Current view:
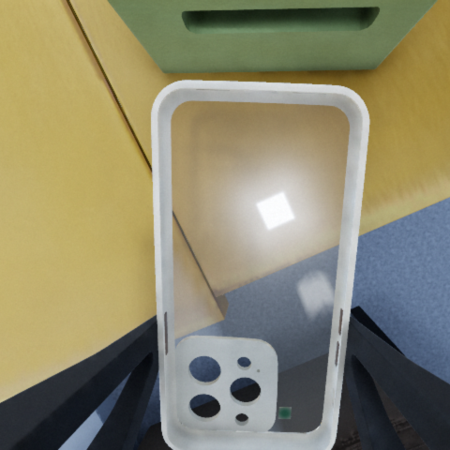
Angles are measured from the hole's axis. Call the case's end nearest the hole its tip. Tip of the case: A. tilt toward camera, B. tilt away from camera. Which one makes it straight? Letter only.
B

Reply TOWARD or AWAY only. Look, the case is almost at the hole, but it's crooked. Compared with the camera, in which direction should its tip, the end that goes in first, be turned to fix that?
AWAY

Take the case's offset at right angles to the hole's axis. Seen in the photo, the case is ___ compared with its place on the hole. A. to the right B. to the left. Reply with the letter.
B

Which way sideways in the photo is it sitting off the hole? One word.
left

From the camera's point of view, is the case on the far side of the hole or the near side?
The near side

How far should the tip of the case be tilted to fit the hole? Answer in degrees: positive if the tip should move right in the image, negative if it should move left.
-3.1°

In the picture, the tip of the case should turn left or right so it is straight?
left

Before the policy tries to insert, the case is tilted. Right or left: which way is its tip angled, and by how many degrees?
Right, 3.1 degrees
